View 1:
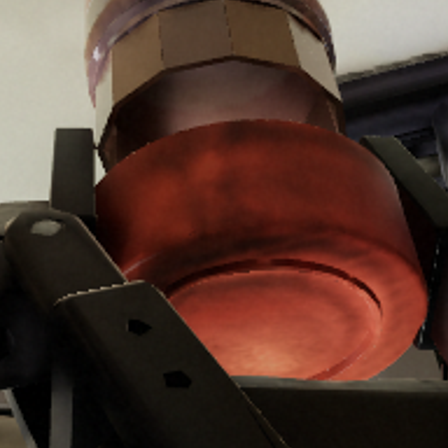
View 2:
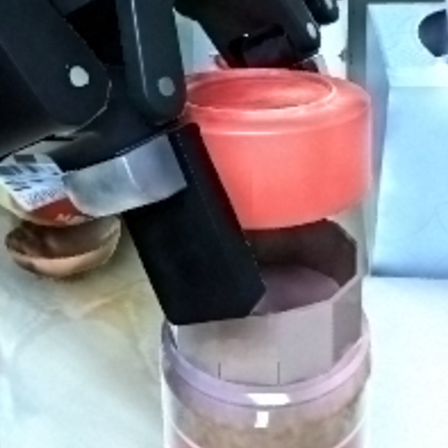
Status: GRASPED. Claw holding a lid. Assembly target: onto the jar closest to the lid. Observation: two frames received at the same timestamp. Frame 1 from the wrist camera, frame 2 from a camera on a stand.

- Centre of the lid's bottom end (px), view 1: (236, 228)
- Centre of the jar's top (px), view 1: (221, 148)
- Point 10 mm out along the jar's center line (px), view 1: (228, 188)
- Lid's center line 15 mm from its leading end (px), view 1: (250, 304)
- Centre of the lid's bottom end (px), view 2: (253, 172)
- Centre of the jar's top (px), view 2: (264, 252)
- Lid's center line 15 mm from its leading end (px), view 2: (253, 112)
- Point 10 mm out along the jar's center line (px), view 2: (263, 215)
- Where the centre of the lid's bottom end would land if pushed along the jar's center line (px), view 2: (255, 250)
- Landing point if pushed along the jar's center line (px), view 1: (222, 139)
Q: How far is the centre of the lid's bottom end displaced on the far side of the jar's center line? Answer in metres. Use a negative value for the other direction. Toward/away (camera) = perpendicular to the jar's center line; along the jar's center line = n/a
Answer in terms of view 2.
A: +0.0009
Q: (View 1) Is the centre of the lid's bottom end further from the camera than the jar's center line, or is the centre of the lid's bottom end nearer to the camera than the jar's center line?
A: Nearer
